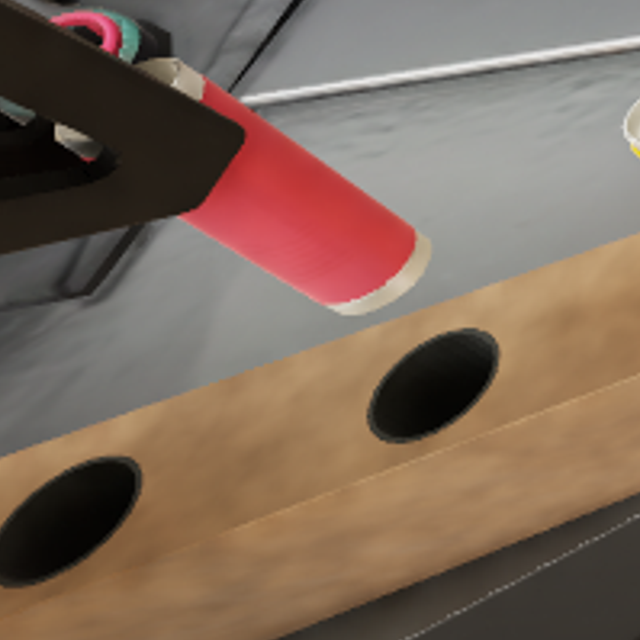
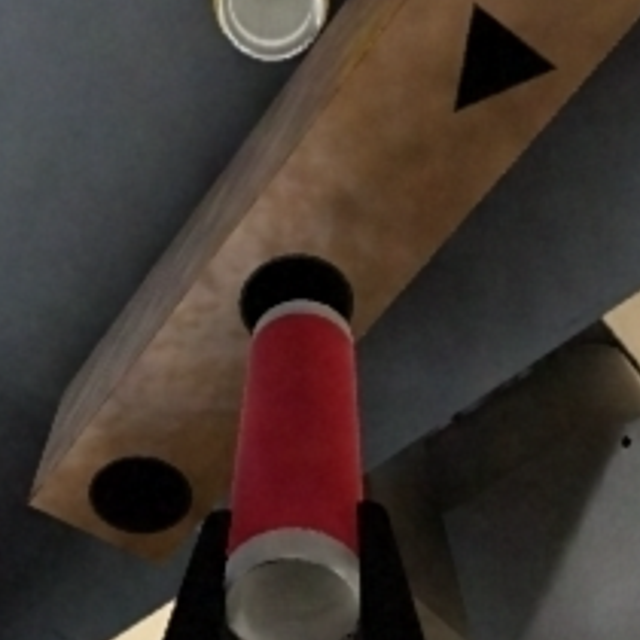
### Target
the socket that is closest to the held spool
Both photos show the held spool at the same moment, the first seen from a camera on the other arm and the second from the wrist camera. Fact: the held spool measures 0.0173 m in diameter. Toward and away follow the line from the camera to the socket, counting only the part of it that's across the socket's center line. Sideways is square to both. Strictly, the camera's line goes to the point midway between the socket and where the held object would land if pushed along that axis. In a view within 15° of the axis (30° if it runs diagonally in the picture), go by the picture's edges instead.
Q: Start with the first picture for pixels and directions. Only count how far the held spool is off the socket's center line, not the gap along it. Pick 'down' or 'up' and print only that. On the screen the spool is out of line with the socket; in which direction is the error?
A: up

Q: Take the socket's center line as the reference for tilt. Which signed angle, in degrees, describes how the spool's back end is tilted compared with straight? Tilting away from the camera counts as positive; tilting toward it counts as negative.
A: +3°

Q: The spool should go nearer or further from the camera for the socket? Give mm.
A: Further, 1.1 mm.

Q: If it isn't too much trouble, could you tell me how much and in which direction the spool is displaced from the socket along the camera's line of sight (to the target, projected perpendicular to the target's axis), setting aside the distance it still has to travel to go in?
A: 1.1 mm toward the camera

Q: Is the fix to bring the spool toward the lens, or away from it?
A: Away from the lens, 1.1 mm.
